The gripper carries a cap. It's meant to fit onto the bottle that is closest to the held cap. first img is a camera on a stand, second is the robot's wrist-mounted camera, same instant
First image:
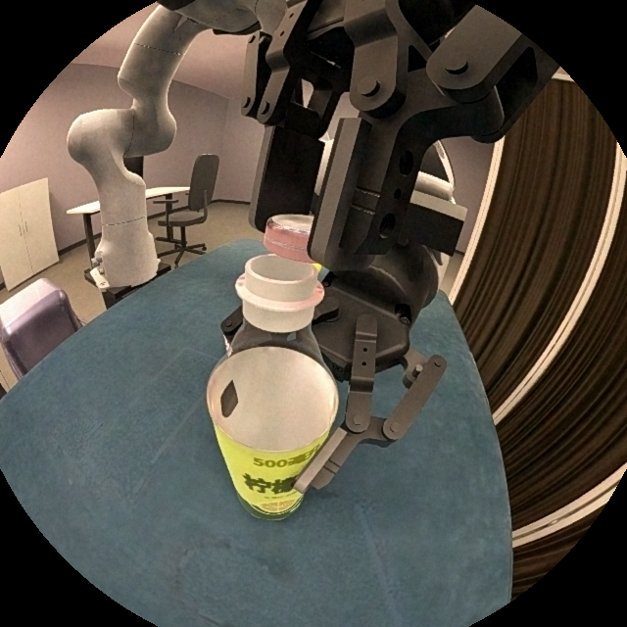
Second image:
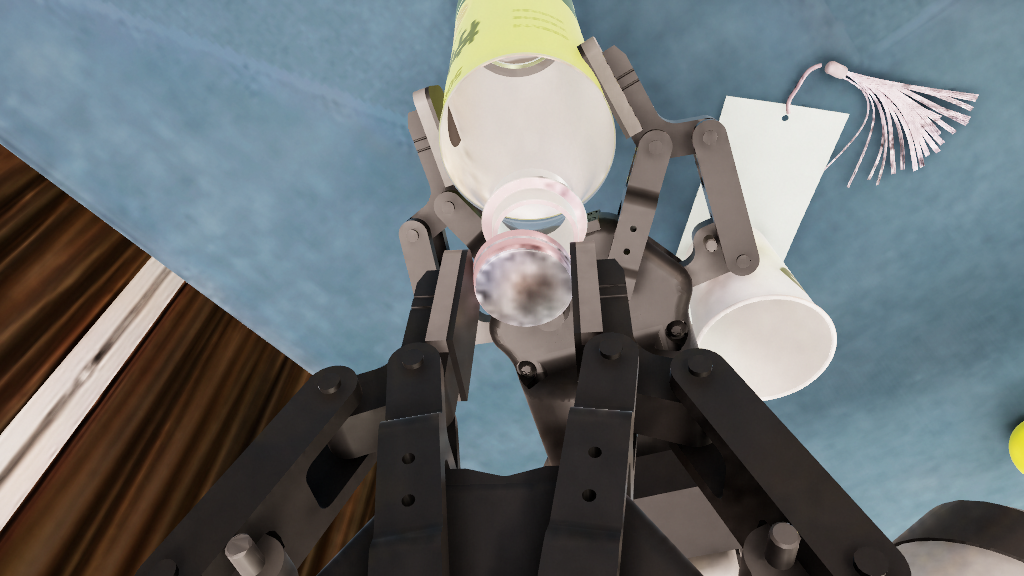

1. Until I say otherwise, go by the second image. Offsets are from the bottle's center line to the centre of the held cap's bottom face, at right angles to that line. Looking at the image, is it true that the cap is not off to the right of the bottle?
Yes
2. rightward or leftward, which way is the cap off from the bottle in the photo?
leftward
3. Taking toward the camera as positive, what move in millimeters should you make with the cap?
7 mm
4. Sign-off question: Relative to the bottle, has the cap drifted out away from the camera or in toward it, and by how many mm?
Out away from the camera, 7 mm
